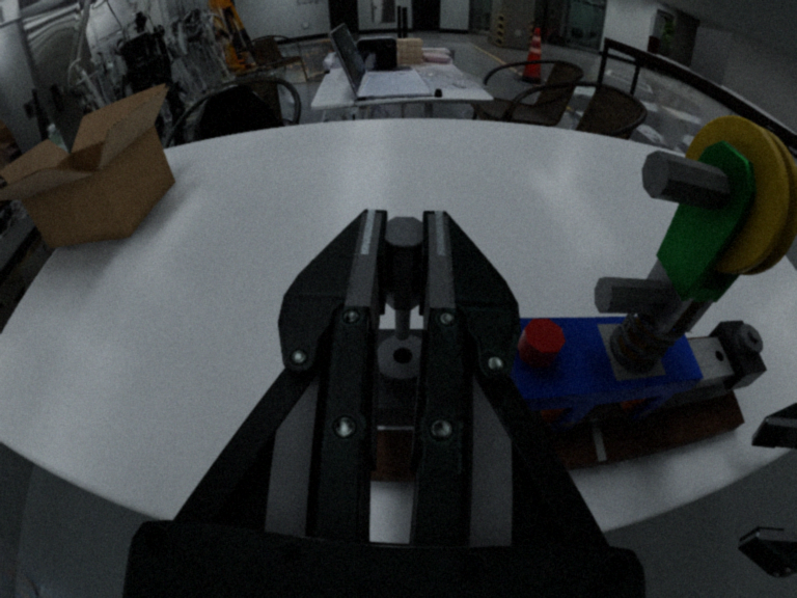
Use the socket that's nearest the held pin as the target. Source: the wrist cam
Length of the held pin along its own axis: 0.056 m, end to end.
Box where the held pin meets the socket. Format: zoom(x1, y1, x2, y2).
zoom(350, 270, 460, 380)
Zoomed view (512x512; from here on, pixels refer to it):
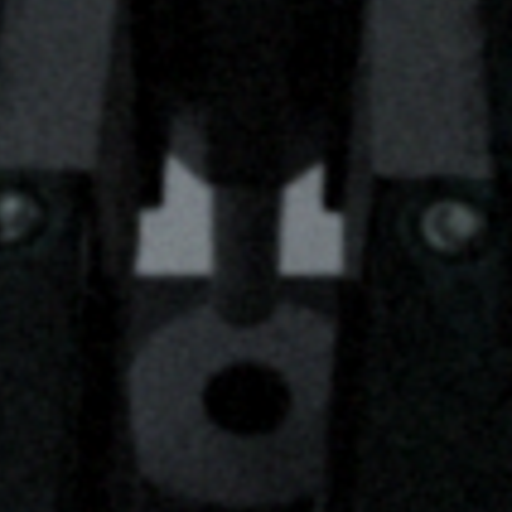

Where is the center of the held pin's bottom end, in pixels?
(244, 305)

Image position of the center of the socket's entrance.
(247, 398)

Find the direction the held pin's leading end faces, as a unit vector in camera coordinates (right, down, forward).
[0.00, 0.64, 0.77]

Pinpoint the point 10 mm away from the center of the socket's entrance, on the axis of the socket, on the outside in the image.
(246, 340)

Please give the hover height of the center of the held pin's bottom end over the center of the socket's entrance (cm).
1.26 cm

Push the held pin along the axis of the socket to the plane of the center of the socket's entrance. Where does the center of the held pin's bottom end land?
(246, 380)

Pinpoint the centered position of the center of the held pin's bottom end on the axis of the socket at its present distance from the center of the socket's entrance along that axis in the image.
(245, 324)

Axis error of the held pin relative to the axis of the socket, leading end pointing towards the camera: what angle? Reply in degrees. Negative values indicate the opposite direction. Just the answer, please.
-2

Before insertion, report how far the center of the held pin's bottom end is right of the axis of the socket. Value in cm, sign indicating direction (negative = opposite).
-0.01

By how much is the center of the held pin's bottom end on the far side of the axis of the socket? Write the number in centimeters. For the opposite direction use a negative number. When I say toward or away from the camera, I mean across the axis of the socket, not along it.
0.20

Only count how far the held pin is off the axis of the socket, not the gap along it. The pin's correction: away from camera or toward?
Toward the camera.
